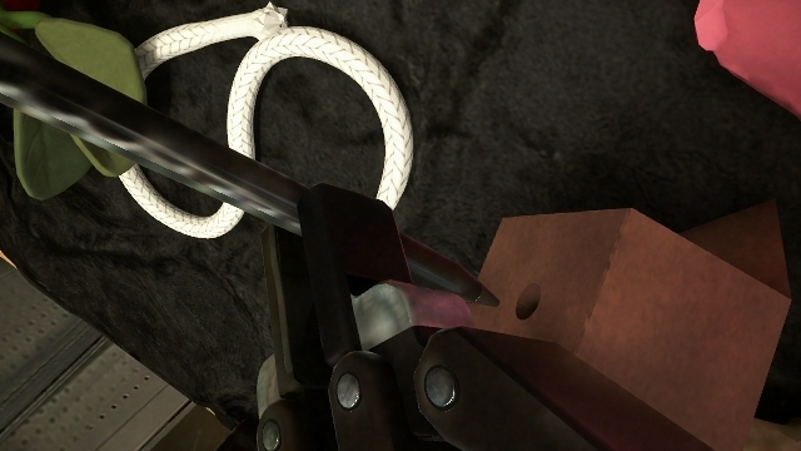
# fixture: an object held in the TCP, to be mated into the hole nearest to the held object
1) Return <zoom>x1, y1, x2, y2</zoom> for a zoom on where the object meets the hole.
<zoom>360, 190, 620, 450</zoom>
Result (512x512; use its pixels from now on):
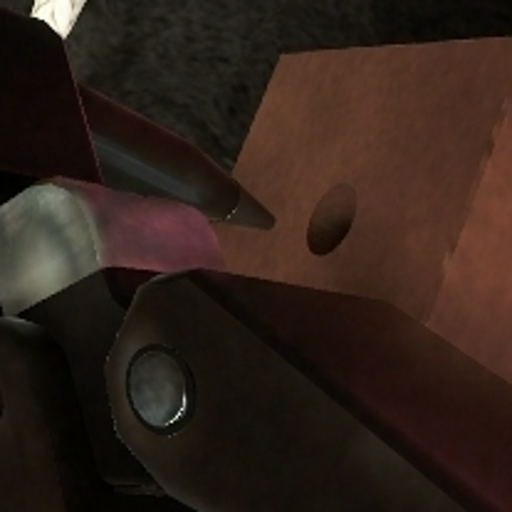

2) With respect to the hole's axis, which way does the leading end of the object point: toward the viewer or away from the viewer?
Away

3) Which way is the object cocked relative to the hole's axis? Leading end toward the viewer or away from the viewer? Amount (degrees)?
18° away

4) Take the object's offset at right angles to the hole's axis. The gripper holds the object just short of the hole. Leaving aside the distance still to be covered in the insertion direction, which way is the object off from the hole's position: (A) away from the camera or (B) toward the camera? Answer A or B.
B
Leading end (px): (269, 222)
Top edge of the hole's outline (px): (348, 183)
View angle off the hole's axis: 60°
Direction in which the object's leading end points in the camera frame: [0.74, 0.38, 0.56]
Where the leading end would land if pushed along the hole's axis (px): (361, 266)
